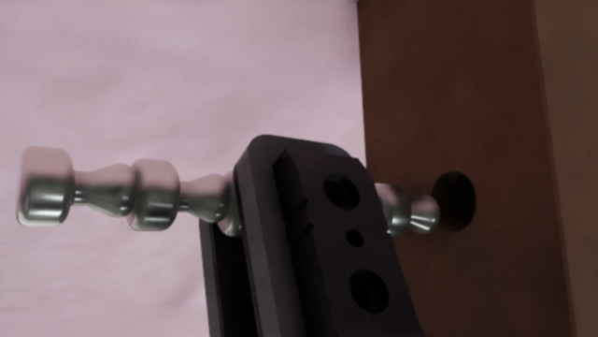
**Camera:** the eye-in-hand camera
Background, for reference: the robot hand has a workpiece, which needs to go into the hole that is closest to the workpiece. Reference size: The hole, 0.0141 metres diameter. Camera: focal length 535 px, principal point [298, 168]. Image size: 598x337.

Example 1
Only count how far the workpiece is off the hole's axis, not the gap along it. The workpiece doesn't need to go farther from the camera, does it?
No, it doesn't.

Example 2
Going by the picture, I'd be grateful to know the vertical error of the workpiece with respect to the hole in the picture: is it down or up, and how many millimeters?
Down, 3.0 mm

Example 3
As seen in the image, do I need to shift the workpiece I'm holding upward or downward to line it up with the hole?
upward

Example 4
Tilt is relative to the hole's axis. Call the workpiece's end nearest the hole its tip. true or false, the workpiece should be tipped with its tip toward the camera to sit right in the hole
true

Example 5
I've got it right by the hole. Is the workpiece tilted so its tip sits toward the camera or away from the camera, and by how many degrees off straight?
Tip away from the camera, 2°
